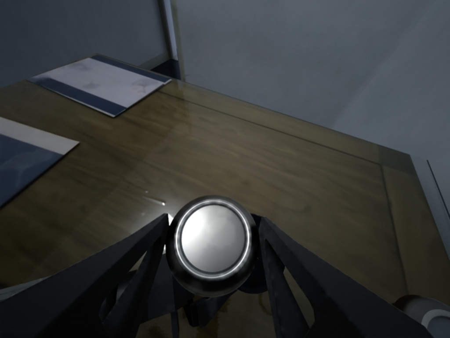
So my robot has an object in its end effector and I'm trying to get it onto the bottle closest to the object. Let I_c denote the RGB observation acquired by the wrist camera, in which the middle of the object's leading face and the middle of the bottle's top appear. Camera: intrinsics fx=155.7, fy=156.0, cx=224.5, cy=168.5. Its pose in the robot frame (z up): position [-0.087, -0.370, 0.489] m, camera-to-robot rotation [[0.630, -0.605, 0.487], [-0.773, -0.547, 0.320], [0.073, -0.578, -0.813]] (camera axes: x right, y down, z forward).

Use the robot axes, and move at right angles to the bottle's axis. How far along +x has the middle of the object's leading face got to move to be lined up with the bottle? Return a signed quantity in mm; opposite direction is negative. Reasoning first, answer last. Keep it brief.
Move right ≈ 30.7 mm, along [0.63, -0.78, 0.00]
Move down in the image ≈ 2.4 mm, along [-0.78, -0.63, 0.00]
x: 30.7 × 0.63 + 2.4 × -0.78 = 17.5 mm
Answer: 17.5
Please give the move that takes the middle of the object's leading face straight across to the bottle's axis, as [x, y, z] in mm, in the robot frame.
[17.6, -25.3, 0.0]
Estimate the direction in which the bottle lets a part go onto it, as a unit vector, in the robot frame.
[0.00, 0.00, -1.00]
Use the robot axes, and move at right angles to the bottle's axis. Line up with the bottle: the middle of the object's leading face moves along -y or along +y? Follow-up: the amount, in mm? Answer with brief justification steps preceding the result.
Move right ≈ 30.7 mm, along [0.63, -0.78, 0.00]
Move down in the image ≈ 2.4 mm, along [-0.78, -0.63, 0.00]
y: 30.7 × -0.78 + 2.4 × -0.63 = -25.5 mm
Answer: 25.5 mm -y
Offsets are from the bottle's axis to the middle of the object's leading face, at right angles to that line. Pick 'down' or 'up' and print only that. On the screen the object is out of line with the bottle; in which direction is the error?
up
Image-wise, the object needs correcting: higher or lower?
Lower
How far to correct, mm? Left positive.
-30.7 mm
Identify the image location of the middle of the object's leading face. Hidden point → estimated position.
[213, 238]
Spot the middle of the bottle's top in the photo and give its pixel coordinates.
[250, 247]
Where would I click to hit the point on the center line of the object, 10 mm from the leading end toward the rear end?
[213, 235]
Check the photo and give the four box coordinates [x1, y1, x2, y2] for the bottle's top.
[214, 212, 286, 293]
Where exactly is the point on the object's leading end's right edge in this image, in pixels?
[257, 239]
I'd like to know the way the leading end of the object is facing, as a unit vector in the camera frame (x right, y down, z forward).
[-0.06, 0.59, 0.81]
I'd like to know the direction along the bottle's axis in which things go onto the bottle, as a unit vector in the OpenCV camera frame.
[-0.07, 0.58, 0.81]
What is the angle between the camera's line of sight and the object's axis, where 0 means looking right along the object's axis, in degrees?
12
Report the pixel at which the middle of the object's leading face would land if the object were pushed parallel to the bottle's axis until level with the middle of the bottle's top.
[213, 244]
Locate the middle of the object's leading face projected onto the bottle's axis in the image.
[256, 243]
